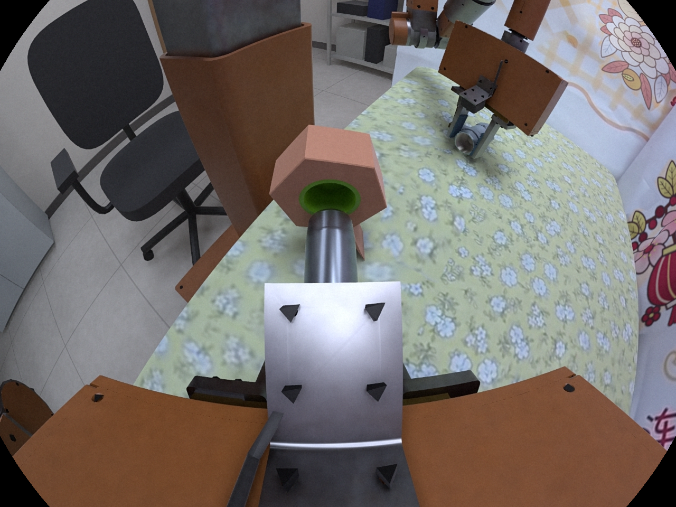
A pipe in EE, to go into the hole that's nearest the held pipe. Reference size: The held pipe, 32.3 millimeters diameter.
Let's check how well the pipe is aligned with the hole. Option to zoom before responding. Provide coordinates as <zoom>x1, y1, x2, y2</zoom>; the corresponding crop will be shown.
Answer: <zoom>250, 150, 390, 290</zoom>
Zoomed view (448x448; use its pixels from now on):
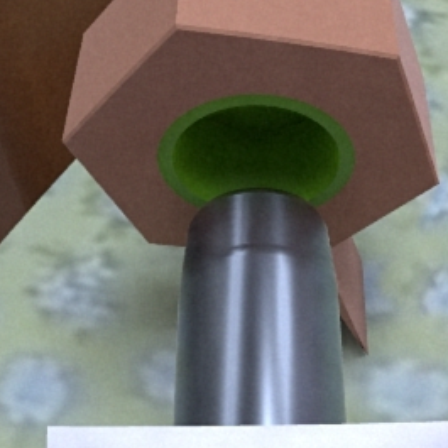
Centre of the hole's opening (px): (256, 162)
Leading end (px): (257, 229)
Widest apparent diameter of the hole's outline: 168 px
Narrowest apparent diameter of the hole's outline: 106 px
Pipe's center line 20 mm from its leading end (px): (258, 308)
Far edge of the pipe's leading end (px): (257, 267)
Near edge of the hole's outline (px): (256, 105)
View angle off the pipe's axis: 53 degrees
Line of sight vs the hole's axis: 51 degrees
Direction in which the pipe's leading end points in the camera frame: [-0.02, -0.87, 0.50]
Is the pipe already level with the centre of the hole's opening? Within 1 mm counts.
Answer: No
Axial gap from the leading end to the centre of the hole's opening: 13 mm
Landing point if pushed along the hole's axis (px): (258, 181)
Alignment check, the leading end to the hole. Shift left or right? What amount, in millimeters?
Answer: 0 mm
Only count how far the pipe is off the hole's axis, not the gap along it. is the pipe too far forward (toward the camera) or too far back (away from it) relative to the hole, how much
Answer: too far back, 7 mm
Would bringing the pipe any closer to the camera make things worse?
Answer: No
